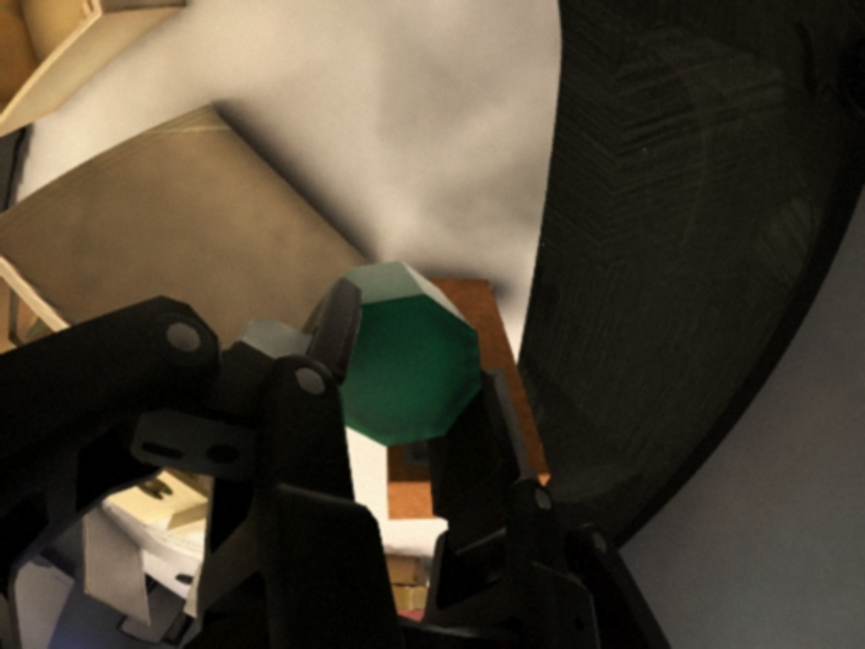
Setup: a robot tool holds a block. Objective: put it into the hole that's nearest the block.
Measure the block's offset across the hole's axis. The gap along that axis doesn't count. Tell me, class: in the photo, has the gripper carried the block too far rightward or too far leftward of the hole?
It has carried it too far leftward.
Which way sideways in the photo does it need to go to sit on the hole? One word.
right
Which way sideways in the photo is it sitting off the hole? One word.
left
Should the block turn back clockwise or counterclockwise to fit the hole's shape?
clockwise
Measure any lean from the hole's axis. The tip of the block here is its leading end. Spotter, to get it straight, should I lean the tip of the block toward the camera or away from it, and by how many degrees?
Away from the camera, 16.9°
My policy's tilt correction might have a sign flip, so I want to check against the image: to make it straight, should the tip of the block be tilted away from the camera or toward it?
The tip should be tilted away from the camera.
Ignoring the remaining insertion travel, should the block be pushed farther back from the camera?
Yes.
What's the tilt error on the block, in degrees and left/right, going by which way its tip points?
12.3° right
